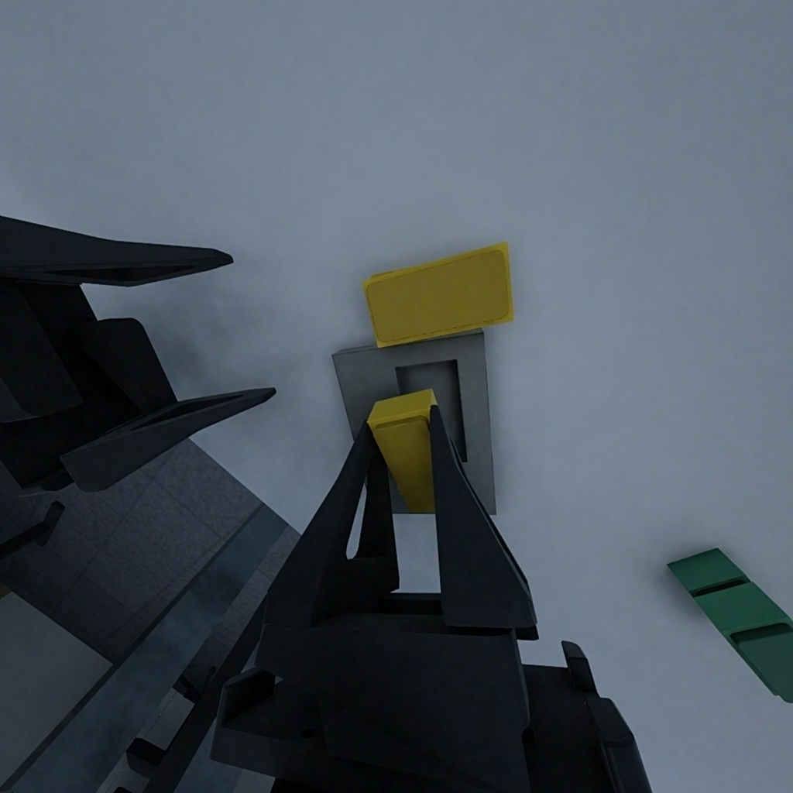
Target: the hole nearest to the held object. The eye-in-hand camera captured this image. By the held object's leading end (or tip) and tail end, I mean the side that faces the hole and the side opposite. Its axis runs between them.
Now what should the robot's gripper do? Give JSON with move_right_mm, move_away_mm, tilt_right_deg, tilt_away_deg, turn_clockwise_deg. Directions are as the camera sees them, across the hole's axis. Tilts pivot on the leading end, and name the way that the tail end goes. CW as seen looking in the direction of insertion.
{"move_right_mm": 3.7, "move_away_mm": -8.4, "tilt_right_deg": -3, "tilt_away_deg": -8, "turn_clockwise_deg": 8}
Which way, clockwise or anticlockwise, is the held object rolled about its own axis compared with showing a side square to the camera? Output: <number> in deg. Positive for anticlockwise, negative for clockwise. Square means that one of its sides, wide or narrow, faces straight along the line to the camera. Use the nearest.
23
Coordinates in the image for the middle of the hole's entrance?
(432, 416)
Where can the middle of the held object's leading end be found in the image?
(421, 442)
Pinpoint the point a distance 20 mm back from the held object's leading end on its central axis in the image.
(417, 467)
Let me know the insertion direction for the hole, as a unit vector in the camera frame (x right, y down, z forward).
[0.20, -0.35, 0.92]
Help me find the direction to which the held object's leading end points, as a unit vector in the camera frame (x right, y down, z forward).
[0.16, -0.49, 0.86]
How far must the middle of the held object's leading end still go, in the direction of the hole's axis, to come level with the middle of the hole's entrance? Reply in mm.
19.2 mm
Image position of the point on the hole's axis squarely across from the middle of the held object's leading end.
(430, 430)
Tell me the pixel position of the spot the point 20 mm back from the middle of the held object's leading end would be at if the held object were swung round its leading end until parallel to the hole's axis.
(416, 462)
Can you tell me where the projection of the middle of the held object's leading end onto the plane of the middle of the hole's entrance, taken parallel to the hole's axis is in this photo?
(424, 427)
